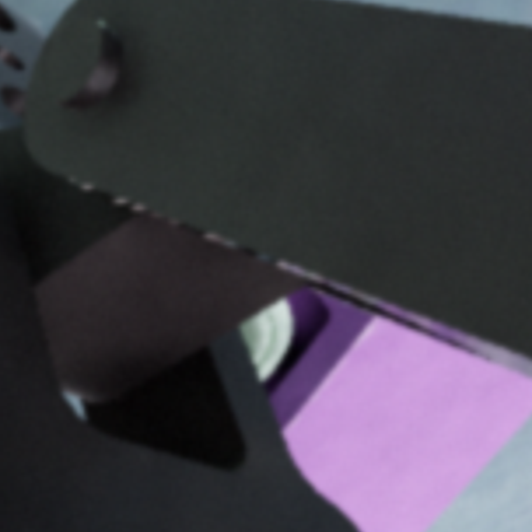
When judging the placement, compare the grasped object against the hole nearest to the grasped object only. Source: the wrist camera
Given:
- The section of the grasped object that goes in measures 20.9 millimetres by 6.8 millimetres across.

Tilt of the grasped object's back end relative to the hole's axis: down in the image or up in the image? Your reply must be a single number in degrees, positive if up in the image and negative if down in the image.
12

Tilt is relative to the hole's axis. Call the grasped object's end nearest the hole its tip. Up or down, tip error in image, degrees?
Down 12°

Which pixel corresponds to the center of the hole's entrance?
(269, 358)

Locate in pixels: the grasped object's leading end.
(263, 356)

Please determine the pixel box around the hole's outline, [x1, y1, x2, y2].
[209, 272, 333, 442]

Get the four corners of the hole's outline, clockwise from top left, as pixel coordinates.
(304, 272), (333, 316), (234, 442), (209, 397)

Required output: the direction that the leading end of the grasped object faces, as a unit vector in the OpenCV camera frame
[0.74, 0.39, 0.56]

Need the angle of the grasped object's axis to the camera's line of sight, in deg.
50

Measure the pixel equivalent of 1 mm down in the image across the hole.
8.4

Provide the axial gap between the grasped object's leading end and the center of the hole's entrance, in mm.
1.4

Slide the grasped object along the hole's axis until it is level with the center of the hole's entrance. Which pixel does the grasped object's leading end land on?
(271, 357)

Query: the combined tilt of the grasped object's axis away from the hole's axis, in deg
12
